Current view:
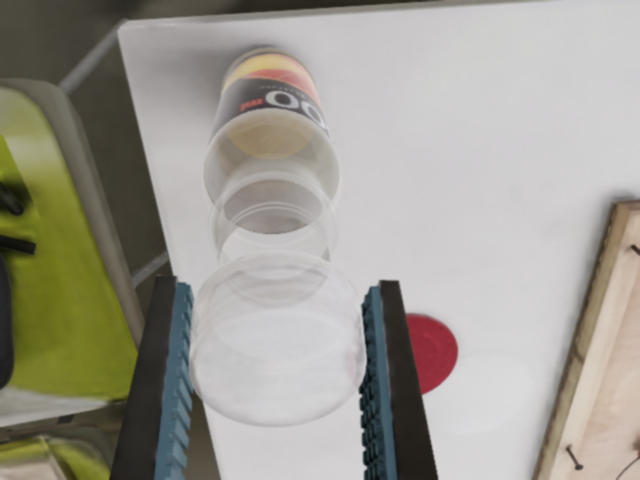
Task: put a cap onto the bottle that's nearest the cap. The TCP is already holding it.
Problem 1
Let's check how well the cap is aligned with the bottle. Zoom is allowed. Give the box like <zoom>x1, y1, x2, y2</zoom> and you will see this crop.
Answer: <zoom>140, 130, 400, 390</zoom>
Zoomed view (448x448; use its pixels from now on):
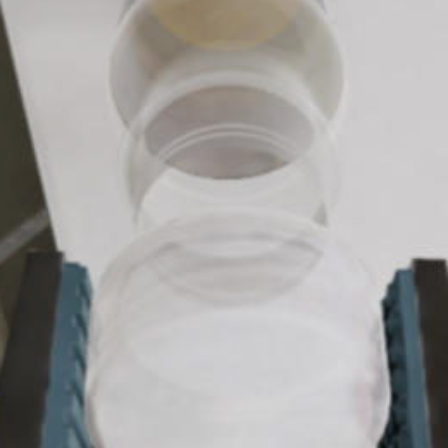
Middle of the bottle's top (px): (232, 222)
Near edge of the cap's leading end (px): (235, 199)
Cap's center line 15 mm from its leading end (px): (239, 393)
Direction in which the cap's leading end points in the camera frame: [-0.09, -0.58, 0.81]
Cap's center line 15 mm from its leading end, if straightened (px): (238, 386)
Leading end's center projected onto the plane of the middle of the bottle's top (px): (235, 225)
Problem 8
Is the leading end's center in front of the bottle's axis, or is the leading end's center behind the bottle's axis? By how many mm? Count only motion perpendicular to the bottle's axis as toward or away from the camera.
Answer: 0.6 mm behind
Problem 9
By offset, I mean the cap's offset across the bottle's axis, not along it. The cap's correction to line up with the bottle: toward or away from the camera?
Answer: Toward
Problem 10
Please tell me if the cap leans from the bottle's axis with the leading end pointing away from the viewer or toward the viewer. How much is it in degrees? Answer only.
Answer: 5° toward
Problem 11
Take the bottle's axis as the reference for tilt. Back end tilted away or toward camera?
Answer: away
